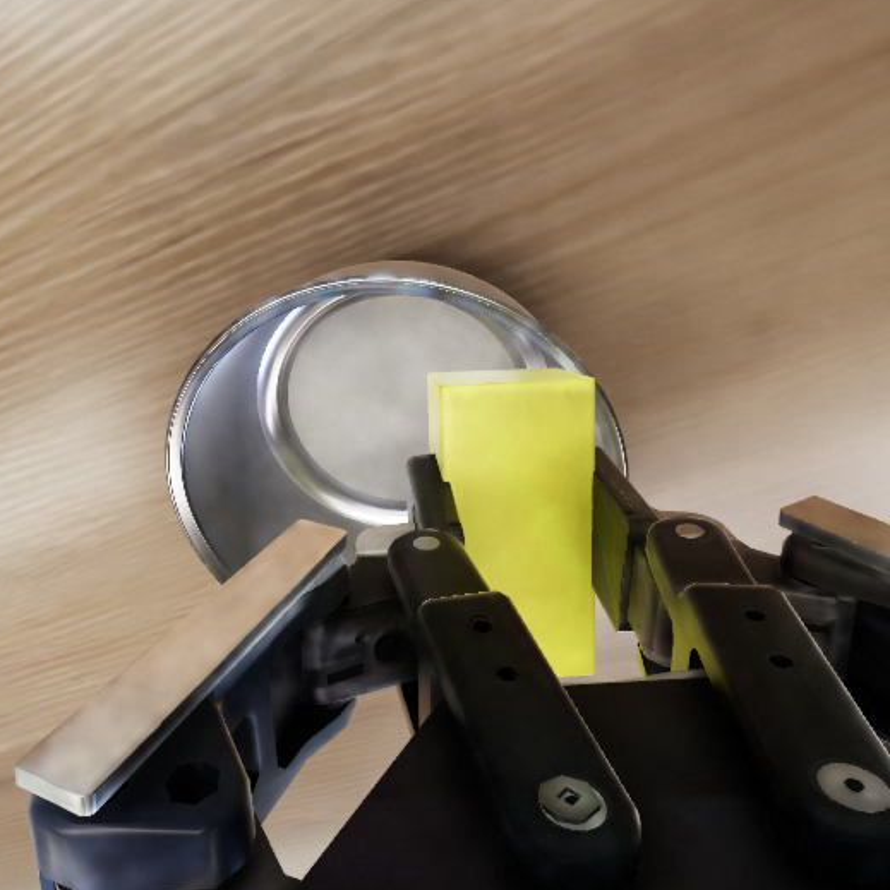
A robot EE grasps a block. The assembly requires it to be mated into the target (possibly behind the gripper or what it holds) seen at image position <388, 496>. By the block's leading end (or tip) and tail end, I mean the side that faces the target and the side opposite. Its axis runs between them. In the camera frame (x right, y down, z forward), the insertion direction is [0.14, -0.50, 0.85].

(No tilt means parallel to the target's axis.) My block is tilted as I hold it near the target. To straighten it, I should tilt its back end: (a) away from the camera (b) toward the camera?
a
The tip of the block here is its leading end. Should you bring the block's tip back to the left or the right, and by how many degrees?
The right, 7°
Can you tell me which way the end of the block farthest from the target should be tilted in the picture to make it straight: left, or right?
Left
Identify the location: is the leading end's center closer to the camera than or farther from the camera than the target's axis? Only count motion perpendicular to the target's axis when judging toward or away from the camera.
closer
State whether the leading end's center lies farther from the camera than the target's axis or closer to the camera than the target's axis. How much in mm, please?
closer, 12.2 mm
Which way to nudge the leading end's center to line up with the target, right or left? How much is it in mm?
left, 25.4 mm
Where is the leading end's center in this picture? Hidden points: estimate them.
(494, 499)
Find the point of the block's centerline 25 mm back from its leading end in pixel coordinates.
(517, 530)
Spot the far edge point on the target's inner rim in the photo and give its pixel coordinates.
(385, 654)
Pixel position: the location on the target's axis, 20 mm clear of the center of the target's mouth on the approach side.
(381, 544)
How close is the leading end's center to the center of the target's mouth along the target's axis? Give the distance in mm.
15.5 mm
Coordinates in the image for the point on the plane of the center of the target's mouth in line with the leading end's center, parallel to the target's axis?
(492, 462)
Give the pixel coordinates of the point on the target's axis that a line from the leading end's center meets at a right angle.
(383, 533)
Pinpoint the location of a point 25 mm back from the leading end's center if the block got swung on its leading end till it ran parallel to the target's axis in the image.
(497, 570)
